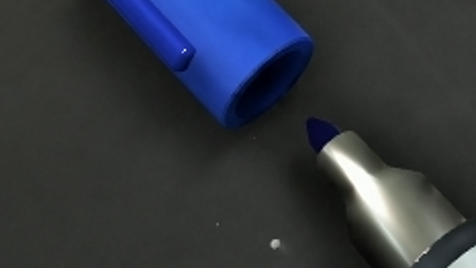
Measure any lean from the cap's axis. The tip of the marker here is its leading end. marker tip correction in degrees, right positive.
-2
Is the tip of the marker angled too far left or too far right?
Too far right
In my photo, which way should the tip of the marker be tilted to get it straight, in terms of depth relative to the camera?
Toward the camera
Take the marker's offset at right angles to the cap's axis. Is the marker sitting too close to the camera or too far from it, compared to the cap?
Too far
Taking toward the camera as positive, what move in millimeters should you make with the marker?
2.2 mm
